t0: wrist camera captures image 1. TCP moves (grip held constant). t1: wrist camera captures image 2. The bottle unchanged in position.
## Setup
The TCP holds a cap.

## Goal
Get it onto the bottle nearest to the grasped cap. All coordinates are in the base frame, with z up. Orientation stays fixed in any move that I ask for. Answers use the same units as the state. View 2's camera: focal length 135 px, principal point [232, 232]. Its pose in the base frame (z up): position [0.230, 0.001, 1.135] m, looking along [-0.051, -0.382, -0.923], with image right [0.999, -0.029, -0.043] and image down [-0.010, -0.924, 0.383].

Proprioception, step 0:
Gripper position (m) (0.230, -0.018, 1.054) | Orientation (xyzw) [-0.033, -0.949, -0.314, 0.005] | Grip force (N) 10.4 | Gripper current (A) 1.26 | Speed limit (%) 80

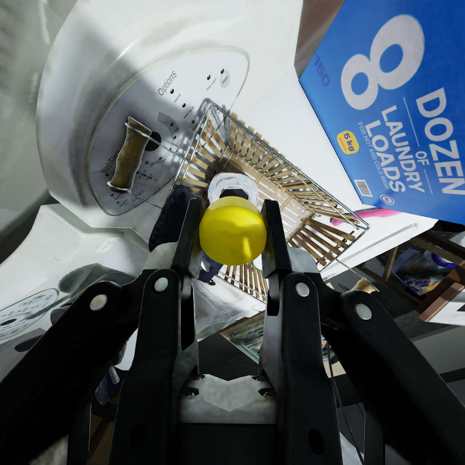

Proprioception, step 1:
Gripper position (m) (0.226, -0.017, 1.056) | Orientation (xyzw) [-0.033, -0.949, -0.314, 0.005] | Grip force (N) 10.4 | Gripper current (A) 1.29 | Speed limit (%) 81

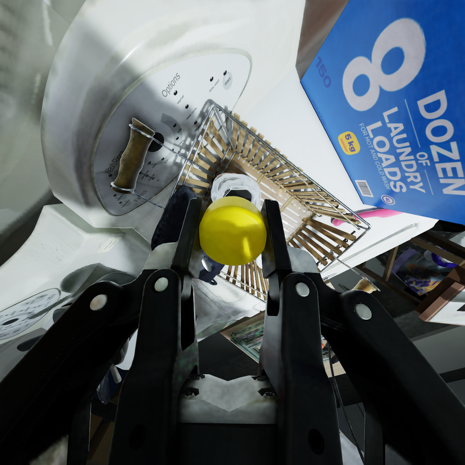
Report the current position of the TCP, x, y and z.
(0.226, -0.017, 1.056)
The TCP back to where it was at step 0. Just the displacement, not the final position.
(0.004, -0.001, -0.002)
